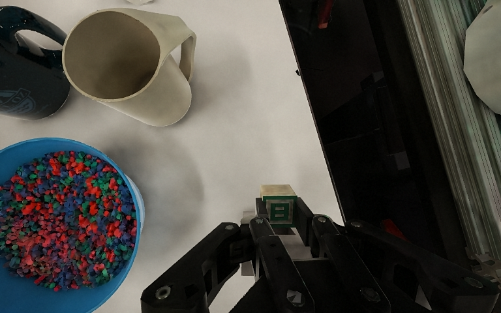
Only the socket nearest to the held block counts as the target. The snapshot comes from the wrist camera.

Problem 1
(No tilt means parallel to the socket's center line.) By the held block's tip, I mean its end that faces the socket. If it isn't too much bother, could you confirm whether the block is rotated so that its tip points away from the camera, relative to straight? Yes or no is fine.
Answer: Yes
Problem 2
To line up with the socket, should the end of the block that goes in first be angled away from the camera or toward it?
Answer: toward
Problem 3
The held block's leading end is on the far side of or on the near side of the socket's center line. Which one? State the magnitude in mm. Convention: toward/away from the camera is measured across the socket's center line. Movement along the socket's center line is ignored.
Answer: Hard to tell from this view: probably between 18 mm to the near side and 5 mm to the near side. I'd look again from closer, or from another side.
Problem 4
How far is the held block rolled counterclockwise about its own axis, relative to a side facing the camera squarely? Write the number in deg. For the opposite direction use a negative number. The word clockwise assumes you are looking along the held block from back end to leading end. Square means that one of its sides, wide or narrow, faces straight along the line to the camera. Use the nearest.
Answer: 10
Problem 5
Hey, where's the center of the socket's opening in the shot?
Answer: (276, 229)
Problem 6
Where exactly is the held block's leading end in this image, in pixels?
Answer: (276, 219)
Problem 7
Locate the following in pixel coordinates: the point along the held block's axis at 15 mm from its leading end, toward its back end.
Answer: (276, 203)
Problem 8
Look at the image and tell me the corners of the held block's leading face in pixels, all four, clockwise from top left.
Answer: (259, 212), (288, 211), (295, 227), (262, 228)
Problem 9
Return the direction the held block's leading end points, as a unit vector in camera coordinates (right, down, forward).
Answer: [0.00, 0.98, 0.20]
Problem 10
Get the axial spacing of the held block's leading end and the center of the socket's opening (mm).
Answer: 11
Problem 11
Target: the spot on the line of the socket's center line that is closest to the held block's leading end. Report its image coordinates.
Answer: (276, 217)
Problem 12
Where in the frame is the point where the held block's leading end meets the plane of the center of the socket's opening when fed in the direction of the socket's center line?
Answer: (276, 231)
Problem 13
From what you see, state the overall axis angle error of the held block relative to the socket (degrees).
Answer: 15
